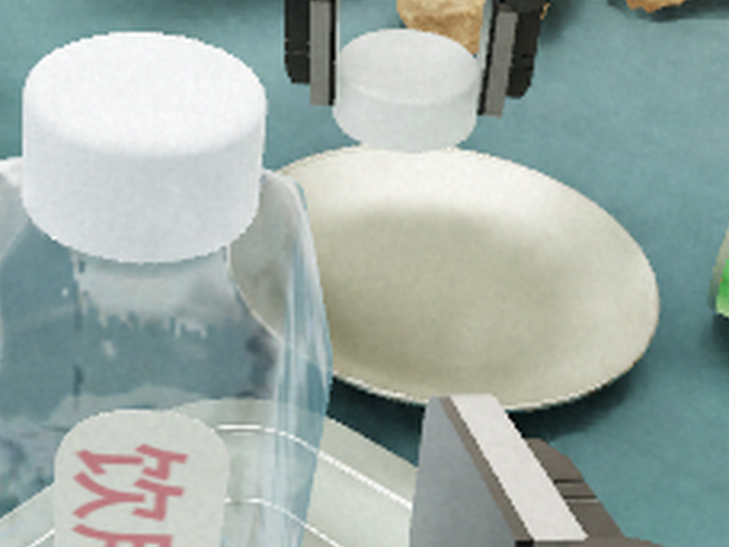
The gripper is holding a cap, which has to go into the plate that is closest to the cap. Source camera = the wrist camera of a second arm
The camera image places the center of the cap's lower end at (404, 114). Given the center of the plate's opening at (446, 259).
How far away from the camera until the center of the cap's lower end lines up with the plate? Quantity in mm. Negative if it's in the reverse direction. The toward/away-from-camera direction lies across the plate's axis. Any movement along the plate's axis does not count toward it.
11
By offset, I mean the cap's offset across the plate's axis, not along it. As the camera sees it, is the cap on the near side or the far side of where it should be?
the near side
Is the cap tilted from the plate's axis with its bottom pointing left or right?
right
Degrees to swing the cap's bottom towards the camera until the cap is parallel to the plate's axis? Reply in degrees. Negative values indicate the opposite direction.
3
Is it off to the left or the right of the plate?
left
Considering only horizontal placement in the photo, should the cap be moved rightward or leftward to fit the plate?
It should be moved rightward.
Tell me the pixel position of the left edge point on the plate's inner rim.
(238, 219)
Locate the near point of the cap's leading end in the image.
(395, 153)
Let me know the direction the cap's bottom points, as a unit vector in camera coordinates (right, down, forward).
[0.03, 0.84, 0.54]
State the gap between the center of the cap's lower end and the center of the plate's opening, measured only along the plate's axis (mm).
52
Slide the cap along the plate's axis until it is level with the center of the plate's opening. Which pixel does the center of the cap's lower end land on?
(378, 267)
